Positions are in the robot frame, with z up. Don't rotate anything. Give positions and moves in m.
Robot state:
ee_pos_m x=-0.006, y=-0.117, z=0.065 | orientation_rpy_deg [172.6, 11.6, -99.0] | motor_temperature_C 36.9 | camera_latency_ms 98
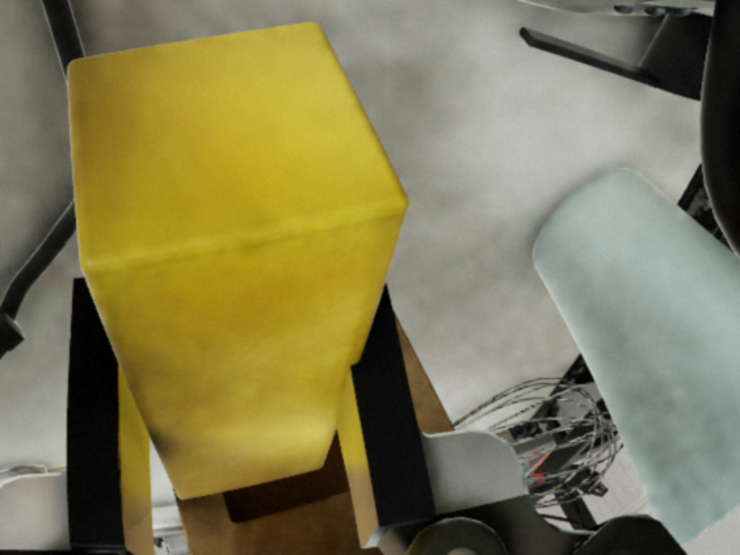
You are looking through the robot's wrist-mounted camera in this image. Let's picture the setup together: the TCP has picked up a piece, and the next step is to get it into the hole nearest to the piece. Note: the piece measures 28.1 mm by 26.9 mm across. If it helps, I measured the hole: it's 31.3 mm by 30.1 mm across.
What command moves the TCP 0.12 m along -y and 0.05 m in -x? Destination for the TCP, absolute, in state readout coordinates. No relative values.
x=-0.056, y=-0.237, z=0.065
